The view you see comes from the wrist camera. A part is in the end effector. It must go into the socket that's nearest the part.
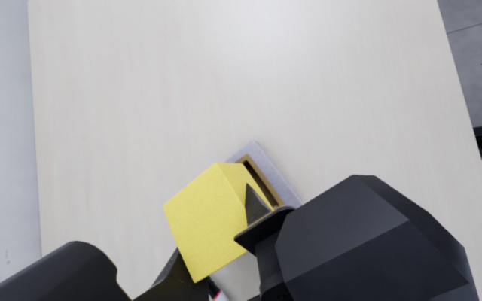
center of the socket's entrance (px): (240, 197)
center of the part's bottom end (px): (235, 204)
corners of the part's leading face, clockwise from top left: (200, 194), (242, 162), (278, 214), (228, 246)
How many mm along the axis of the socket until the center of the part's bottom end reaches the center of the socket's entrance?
Unclear from this far: about 4 to 24 mm. A closer look would help.
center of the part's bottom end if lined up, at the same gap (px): (237, 201)
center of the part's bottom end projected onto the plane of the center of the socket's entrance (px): (239, 200)
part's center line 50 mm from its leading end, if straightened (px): (216, 222)
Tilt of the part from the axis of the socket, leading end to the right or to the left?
right
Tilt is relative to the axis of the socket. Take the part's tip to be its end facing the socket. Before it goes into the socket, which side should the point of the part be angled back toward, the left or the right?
It should be angled back toward the left.
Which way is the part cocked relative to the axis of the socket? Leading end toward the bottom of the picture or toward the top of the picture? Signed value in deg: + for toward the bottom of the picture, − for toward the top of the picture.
3
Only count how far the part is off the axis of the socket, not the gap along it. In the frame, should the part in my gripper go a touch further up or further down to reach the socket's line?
up
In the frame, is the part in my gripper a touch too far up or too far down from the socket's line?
down
